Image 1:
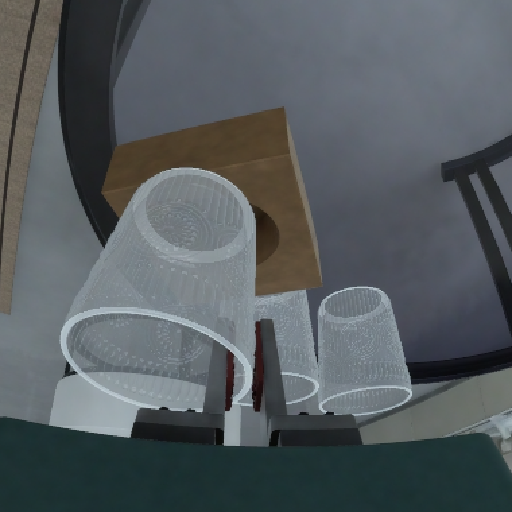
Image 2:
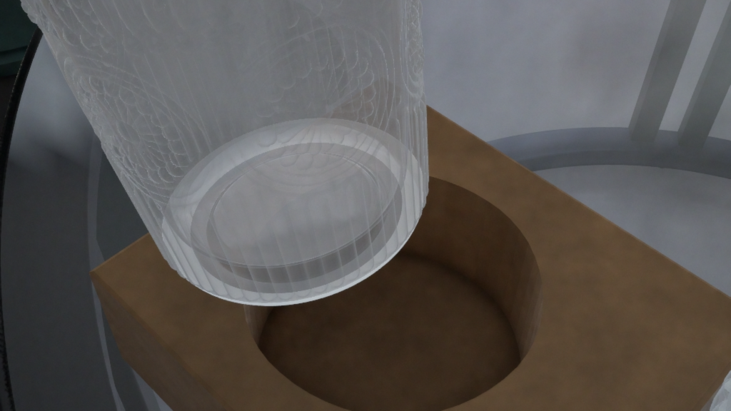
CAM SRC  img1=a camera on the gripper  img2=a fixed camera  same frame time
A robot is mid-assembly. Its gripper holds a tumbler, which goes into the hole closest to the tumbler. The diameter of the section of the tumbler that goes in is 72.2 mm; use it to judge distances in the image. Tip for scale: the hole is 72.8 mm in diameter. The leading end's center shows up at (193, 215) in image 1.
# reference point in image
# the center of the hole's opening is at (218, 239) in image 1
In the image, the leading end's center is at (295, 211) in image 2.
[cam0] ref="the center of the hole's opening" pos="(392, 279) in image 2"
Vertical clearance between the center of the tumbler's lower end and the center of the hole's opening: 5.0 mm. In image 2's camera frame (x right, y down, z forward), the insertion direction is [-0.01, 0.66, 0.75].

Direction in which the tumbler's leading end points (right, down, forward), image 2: [0.14, 0.72, 0.68]
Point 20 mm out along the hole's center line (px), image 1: (216, 266)
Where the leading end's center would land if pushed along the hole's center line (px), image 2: (296, 224)
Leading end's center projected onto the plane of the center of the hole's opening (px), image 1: (194, 208)
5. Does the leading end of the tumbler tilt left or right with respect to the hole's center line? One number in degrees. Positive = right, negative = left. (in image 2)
9
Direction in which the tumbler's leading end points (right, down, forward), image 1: [0.13, -0.62, 0.78]
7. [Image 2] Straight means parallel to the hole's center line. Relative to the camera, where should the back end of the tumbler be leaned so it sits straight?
Toward the camera
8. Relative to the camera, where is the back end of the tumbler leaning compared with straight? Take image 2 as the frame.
Away from the camera
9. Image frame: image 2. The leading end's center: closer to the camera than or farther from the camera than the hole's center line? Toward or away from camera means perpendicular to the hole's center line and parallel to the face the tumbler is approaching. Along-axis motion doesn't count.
Farther
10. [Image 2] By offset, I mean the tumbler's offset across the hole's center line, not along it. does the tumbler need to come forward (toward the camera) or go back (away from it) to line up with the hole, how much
forward, 18.2 mm
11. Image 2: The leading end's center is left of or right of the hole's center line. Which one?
Left
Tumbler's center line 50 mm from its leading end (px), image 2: (248, 42)
